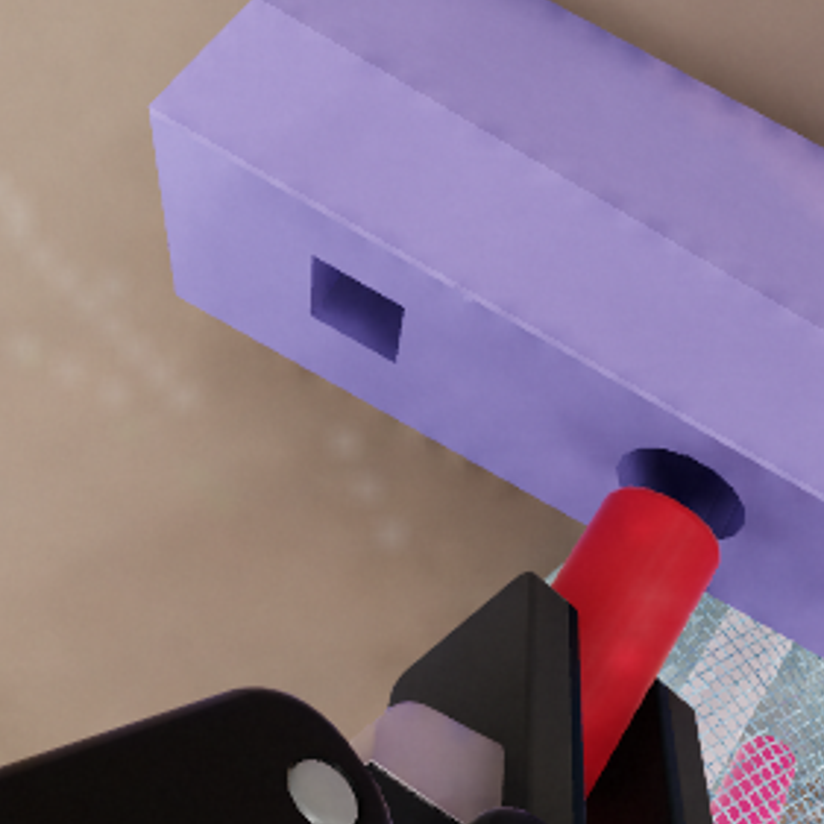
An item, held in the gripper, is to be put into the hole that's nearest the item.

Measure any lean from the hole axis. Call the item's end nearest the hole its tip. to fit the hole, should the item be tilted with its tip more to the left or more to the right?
left
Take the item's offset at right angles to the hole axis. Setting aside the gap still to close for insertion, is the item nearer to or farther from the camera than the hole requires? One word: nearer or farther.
nearer
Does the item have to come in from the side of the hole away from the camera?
No
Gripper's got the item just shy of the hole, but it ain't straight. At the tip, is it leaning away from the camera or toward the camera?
Toward
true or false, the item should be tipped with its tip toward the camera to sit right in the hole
false
